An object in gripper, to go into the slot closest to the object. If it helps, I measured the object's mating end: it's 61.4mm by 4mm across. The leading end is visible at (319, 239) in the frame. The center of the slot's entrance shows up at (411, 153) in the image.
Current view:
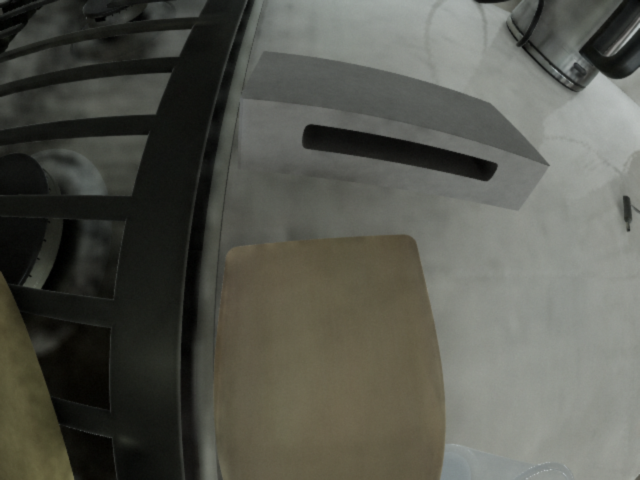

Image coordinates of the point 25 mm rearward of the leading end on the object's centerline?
(323, 318)
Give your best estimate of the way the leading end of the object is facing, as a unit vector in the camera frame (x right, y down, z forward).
[-0.04, -0.87, 0.49]
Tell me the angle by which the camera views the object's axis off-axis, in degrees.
60
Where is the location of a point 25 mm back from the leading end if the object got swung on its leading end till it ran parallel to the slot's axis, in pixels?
(322, 311)
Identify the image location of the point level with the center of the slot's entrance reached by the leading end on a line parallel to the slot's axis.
(318, 212)
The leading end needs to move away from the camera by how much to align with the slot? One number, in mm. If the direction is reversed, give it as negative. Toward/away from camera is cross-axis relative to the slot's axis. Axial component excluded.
-15.3
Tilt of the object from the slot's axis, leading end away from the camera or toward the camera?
toward
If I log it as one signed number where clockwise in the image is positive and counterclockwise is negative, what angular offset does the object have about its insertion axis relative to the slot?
-15°
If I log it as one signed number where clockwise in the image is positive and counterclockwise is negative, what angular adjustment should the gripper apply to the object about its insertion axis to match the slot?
15°
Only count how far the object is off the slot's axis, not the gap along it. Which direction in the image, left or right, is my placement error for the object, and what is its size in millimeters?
Left, 33.1 mm
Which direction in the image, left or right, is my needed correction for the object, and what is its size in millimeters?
Right, 33.1 mm
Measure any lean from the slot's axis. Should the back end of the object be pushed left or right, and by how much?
Right, 3°
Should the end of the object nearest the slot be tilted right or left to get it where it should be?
left
